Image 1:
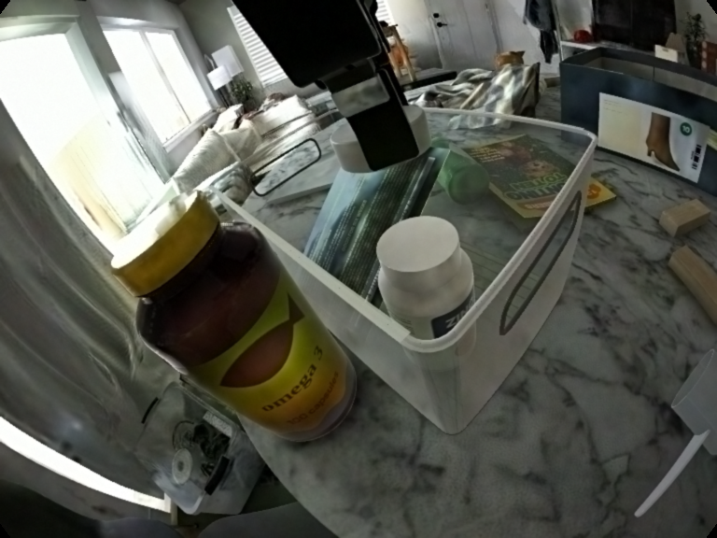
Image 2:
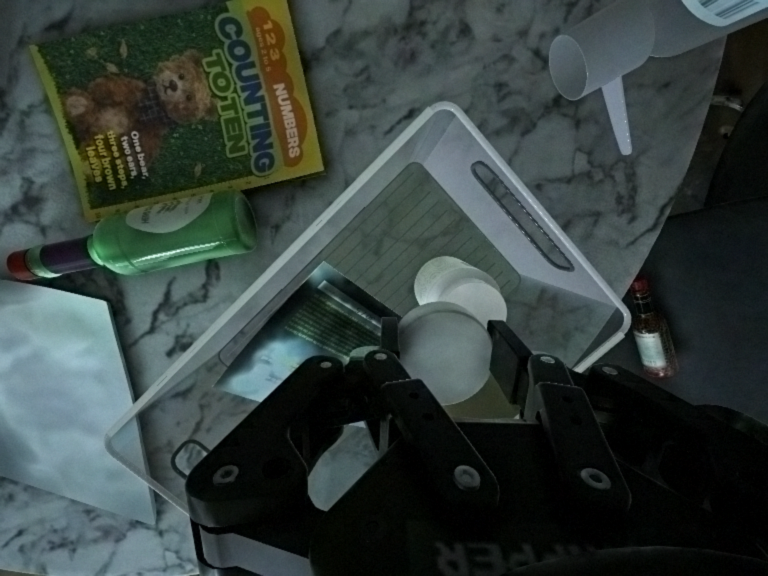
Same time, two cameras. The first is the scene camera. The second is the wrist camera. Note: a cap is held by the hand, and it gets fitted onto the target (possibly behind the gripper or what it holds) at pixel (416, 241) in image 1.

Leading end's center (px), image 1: [385, 150]
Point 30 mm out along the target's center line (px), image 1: [402, 188]
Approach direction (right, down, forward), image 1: [0.31, 0.69, 0.65]
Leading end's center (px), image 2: [438, 346]
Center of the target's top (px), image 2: [473, 315]
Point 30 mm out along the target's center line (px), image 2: [489, 331]
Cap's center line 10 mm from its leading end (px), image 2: [441, 354]
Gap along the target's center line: 37.7 mm
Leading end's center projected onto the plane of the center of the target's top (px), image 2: [426, 323]
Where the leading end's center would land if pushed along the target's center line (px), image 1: [403, 210]
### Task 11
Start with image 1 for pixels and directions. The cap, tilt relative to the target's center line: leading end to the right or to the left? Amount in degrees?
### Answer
Right, 1°
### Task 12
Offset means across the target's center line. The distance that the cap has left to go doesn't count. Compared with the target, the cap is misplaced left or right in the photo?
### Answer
Left
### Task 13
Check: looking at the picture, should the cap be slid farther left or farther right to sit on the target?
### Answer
Farther right
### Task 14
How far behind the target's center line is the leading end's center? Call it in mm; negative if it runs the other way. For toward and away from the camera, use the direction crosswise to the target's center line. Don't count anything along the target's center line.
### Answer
28.5
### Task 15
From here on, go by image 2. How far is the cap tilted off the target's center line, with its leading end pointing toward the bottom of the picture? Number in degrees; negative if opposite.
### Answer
-1
